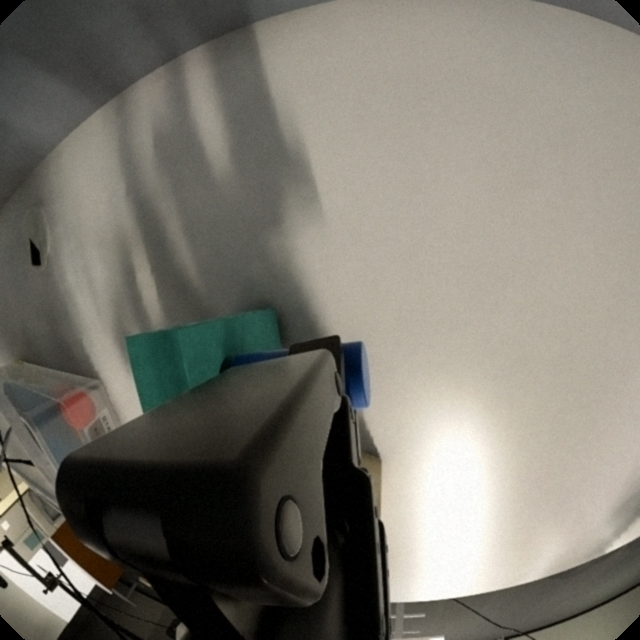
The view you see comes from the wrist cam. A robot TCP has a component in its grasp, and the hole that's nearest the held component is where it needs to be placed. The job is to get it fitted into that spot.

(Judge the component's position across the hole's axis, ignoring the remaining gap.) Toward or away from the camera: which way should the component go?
Toward the camera
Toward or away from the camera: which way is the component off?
Away from the camera
